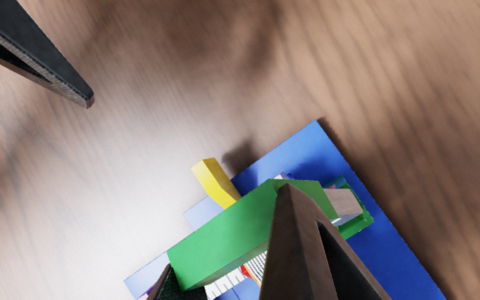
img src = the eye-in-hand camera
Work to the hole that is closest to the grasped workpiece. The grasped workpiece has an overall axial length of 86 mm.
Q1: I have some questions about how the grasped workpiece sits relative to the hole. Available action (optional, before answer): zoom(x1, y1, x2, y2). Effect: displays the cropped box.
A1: zoom(320, 150, 430, 260)
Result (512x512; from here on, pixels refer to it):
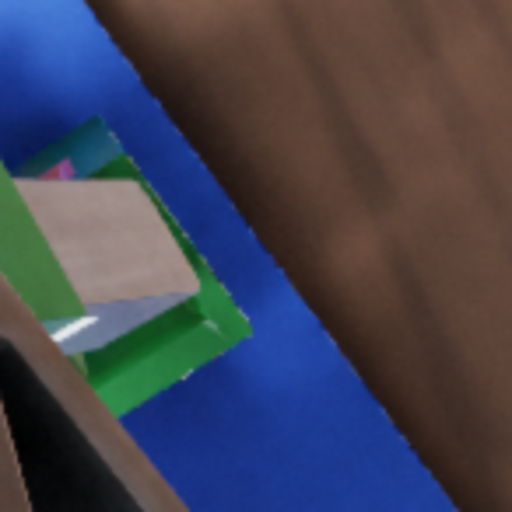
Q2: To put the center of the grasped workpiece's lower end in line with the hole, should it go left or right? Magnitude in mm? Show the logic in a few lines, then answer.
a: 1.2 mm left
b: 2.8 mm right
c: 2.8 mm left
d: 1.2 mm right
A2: Leading end at (135, 262), hole at (104, 296)
Gap along the axis ≈ 8.7 mm
Pushed straight in, it lands at (128, 249)
Its miss has a component of 24.3 px right
Scale that way ≈ 8.68 px/mm
Offset = 24.3 / 8.68 = 2.8 mm
=> c
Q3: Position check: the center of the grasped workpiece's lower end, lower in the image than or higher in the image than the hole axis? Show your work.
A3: Leading end at (135, 262), hole at (104, 296)
Gap along the axis ≈ 8.7 mm
Pushed straight in, it lands at (128, 249)
Its miss has a component of 47.6 px up in the image
Scale that way ≈ 8.28 px/mm
Offset = 47.6 / 8.28 = 5.7 mm
=> Higher
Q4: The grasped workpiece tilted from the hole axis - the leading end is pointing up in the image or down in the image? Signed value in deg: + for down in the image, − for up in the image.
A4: +6
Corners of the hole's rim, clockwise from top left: (6, 277), (121, 202), (204, 316), (87, 390)
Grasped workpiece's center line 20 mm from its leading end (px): (65, 269)
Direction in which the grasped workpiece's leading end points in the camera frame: [0.60, 0.09, 0.80]
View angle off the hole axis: 12 deg
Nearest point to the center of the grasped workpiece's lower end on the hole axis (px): (109, 311)
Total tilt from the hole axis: 26 deg
